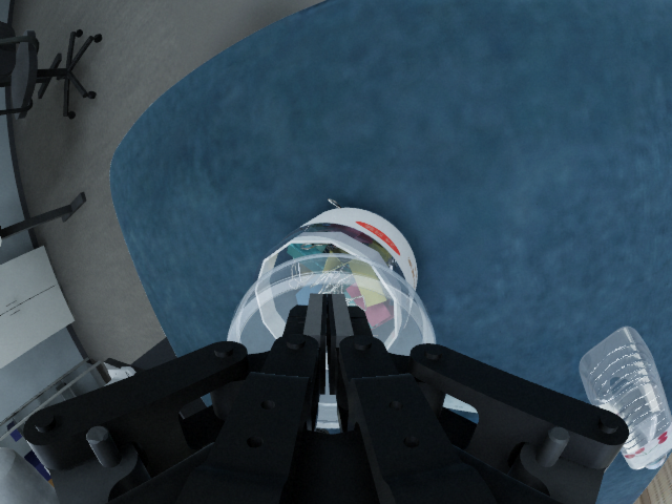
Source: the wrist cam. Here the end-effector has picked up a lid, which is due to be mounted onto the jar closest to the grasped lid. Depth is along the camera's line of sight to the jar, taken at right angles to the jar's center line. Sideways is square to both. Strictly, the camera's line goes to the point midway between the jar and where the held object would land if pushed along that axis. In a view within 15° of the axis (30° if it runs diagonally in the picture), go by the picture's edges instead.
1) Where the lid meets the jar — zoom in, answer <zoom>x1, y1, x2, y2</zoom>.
<zoom>220, 150, 530, 460</zoom>
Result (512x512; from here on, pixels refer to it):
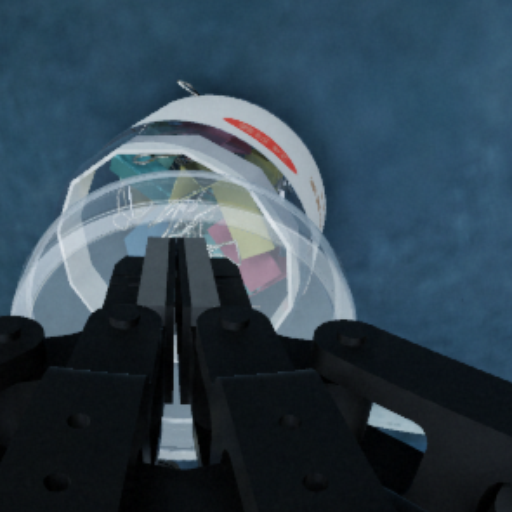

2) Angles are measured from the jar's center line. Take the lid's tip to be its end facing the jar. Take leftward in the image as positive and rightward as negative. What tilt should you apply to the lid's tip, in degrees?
-18°

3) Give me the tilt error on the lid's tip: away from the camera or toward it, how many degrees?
Away from the camera, 10°

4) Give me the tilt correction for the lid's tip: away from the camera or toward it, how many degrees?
Toward the camera, 10°
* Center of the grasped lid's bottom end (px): [183, 319]
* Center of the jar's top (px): [166, 269]
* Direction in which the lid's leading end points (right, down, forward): [-0.01, -0.36, 0.93]
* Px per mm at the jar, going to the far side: 2.2
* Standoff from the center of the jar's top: 24 mm
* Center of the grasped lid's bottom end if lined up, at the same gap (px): [138, 305]
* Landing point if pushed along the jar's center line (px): [207, 280]
